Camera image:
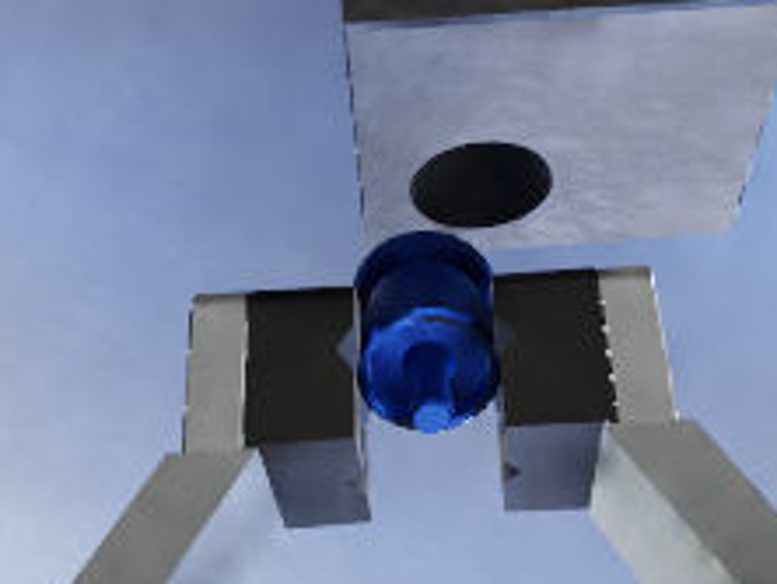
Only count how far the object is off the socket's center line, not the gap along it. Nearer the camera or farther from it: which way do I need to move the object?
Farther from it.

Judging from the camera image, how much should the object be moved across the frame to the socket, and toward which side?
7.3 mm toward the right

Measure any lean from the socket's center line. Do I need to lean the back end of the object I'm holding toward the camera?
No.
